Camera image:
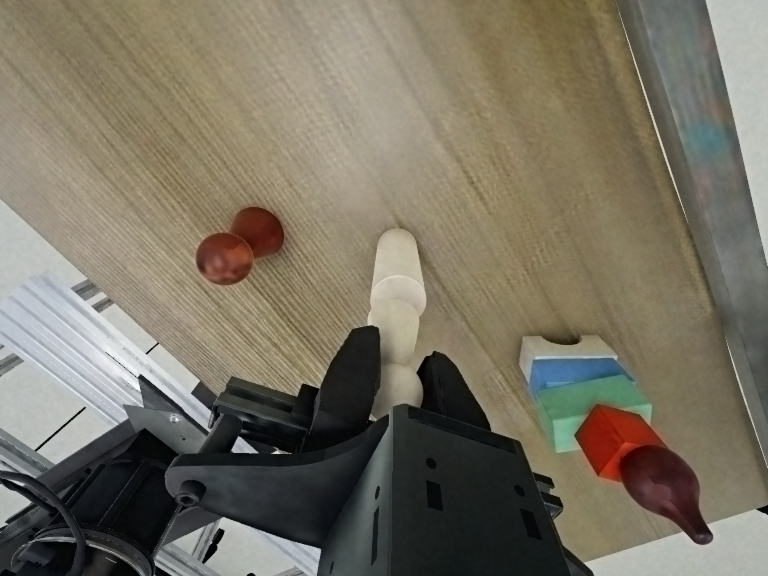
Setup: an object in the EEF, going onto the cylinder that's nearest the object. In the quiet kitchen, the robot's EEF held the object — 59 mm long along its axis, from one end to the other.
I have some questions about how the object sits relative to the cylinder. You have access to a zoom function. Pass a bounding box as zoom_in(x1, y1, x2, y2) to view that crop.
zoom_in(290, 250, 500, 460)
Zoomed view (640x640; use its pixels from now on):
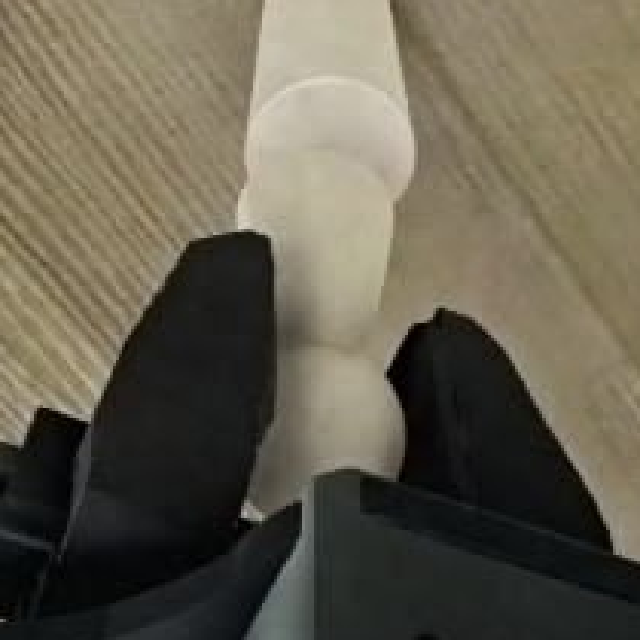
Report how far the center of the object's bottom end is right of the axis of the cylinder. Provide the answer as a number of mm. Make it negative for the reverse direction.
-2.5
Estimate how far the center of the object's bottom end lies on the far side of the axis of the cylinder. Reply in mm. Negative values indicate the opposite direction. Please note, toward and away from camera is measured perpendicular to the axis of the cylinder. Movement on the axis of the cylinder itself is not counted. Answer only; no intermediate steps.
-0.3
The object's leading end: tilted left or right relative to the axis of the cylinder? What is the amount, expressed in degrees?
0 deg
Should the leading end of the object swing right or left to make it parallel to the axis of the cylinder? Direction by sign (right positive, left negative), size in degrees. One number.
0
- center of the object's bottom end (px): (315, 215)
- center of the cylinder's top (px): (330, 160)
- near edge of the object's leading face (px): (314, 145)
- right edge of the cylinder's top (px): (416, 159)
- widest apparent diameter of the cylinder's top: 171 px
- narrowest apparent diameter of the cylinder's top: 151 px
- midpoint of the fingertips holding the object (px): (313, 343)
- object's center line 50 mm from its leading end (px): (314, 442)
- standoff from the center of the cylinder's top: 19.0 mm
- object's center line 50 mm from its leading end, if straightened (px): (314, 440)
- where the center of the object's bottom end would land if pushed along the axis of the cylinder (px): (315, 158)
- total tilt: 0 deg
